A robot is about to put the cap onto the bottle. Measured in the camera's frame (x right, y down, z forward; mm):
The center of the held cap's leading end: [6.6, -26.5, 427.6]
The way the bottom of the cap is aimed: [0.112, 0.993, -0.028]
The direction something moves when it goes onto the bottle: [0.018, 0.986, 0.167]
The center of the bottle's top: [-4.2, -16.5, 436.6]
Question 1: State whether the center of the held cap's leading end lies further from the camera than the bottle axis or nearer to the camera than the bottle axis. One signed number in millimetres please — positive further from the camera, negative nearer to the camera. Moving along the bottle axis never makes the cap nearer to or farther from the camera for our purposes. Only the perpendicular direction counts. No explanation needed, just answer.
-7
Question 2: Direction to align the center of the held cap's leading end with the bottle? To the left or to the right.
left
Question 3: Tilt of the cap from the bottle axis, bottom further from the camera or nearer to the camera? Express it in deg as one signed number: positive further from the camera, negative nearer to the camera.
-11
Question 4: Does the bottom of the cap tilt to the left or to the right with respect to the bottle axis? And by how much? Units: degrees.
right, 5°
